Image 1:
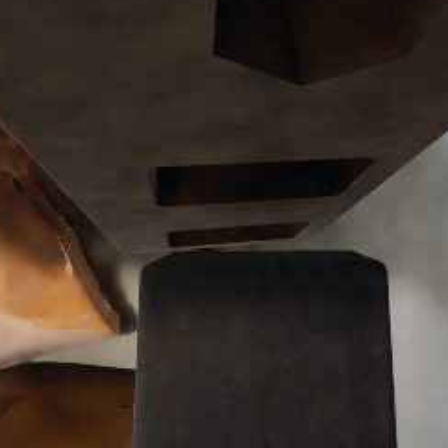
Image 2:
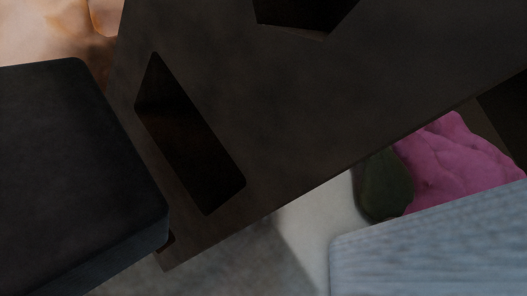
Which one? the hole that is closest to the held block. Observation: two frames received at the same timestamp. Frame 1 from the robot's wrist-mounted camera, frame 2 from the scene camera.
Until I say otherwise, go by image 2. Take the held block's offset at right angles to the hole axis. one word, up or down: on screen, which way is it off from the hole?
up
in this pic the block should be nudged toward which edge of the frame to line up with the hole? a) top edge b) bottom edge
b
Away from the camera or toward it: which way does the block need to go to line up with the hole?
away
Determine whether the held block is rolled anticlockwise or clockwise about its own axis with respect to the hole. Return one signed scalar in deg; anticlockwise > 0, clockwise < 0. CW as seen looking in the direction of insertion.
+8
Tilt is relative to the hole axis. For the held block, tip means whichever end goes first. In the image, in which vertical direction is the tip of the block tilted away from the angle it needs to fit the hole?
Up
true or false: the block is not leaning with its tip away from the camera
true
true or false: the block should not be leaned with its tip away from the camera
false
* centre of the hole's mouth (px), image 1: (259, 184)
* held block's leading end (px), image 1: (264, 254)
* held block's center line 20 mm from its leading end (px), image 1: (264, 347)
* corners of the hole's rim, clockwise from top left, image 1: (144, 167), (379, 157), (337, 196), (157, 207)
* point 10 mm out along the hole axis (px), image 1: (263, 224)
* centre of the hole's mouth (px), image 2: (181, 139)
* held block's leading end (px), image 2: (129, 153)
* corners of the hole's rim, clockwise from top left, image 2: (153, 47), (249, 183), (205, 218), (132, 108)
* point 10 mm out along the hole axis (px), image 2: (153, 149)
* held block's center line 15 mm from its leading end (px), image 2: (64, 177)
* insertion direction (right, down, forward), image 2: [0.59, -0.31, 0.75]
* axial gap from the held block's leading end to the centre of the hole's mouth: 17.3 mm
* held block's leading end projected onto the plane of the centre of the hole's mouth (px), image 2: (182, 136)
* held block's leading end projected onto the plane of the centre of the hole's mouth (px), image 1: (257, 182)
